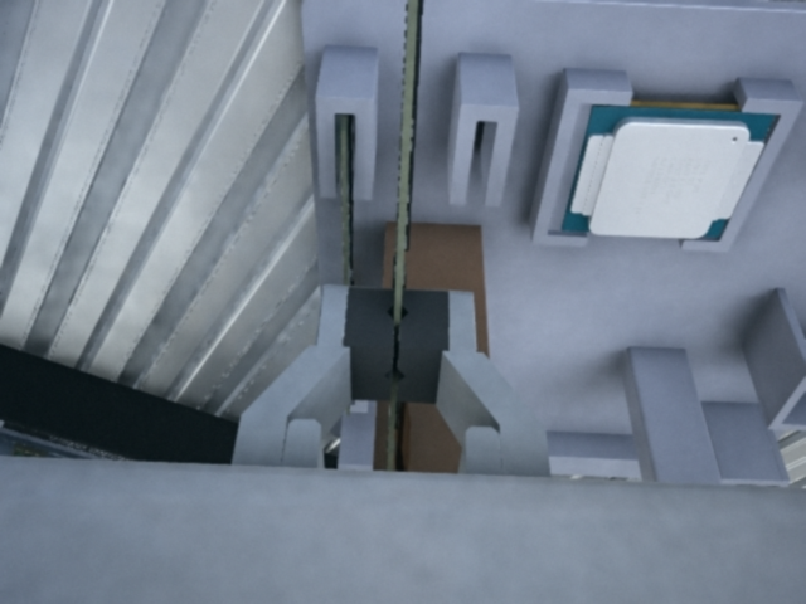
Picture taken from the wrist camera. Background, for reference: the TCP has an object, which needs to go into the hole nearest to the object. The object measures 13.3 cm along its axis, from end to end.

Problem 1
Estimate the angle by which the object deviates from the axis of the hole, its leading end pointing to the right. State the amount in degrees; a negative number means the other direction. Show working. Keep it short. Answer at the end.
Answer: Leading end at (391, 434)
50 mm back along its center line: (397, 305)
If it were straight, that would be at (397, 310)
The difference has a component of 0.9 px to the left
At about 4.64 px/mm, that's 0.9 / 4.64 = 0.2 mm
Its tail end leans asin(0.2 / 50) = 0° that way
Final answer: 0
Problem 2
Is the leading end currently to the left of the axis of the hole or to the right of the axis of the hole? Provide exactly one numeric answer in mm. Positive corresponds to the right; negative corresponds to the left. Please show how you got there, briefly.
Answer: Leading end at (391, 434), hole at (402, 440)
Gap along the axis ≈ 2.3 mm
Pushed straight in, it lands at (390, 438)
Its miss has a component of 11.9 px to the left
Scale that way ≈ 3.77 px/mm
Offset = 11.9 / 3.77 = 3.2 mm
Final answer: -3.2
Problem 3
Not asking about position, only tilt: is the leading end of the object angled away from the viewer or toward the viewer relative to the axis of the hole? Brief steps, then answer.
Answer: If it were straight, the object would be seen about 32° from end-on
It's seen about 33° from end-on
Its tail end leans 33 - 32 = 1° away from the viewer, so its leading end points toward the viewer
Final answer: toward
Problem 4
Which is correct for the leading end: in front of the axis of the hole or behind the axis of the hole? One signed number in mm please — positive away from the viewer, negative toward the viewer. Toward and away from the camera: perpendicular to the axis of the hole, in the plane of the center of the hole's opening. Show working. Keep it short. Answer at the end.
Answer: Leading end at (391, 434), hole at (402, 440)
Gap along the axis ≈ 2.3 mm
Pushed straight in, it lands at (390, 438)
Its miss has a component of 0.6 px away from the viewer
Scale that way ≈ 3.27 px/mm
Offset = 0.6 / 3.27 = 0.2 mm
Final answer: 0.2
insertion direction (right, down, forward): [-0.04, 0.66, 0.75]
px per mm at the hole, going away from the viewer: 3.3
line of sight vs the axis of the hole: 31 degrees
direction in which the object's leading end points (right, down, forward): [-0.04, 0.68, 0.73]
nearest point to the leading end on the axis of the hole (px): (402, 435)
